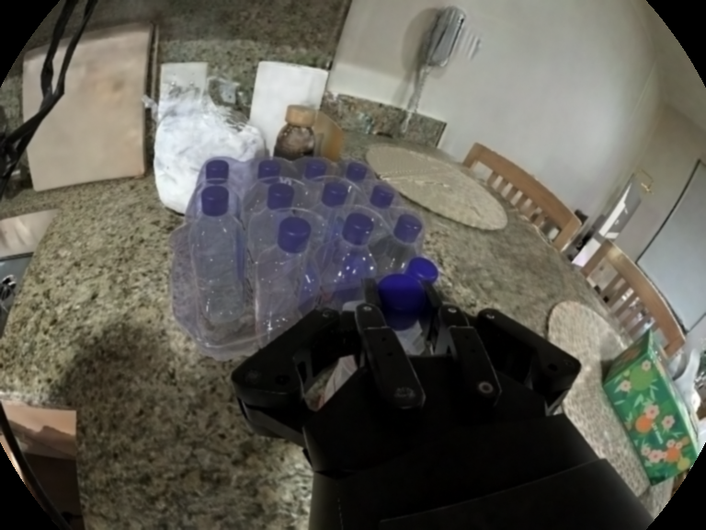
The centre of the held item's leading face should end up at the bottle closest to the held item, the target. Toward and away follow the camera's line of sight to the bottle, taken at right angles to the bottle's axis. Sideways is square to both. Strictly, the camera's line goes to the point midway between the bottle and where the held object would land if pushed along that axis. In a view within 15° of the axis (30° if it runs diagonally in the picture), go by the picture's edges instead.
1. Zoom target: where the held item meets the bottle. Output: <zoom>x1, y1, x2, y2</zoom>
<zoom>300, 240, 450, 390</zoom>
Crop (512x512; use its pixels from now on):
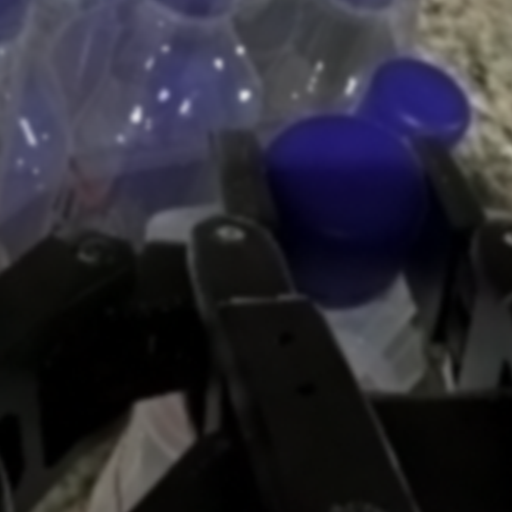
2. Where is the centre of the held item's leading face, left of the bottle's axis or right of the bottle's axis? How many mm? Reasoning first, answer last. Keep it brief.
Leading end at x=326, y=242, bottle at x=372, y=344
Gap along the axis ≈ 17.5 mm
Pushed straight on, it lands at x=291, y=296
Its miss has a component of 94.1 px left
Scale that way ≈ 5.12 px/mm
Offset = 94.1 / 5.12 = 18.4 mm
Answer: 18.4 mm left
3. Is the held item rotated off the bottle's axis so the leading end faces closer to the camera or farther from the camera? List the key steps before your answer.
Leading end at x=326, y=242
20 mm back along its center line: x=346, y=171
If it were straight, that would be at x=371, y=169
The difference has a component of 13.3 px closer to the camera
At about 3.95 px/mm, that's 13.3 / 3.95 = 3.4 mm
Its back end leans asin(3.4 / 20) = 10° that way, so its leading end points farther from the camera
Answer: Farther
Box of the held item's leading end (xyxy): [246, 179, 404, 311]
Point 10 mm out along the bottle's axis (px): x=394, y=316
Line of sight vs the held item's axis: 37 deg
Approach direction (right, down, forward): [-0.27, 0.71, 0.65]
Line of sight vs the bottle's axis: 42 deg
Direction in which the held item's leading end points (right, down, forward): [-0.05, 0.71, 0.71]
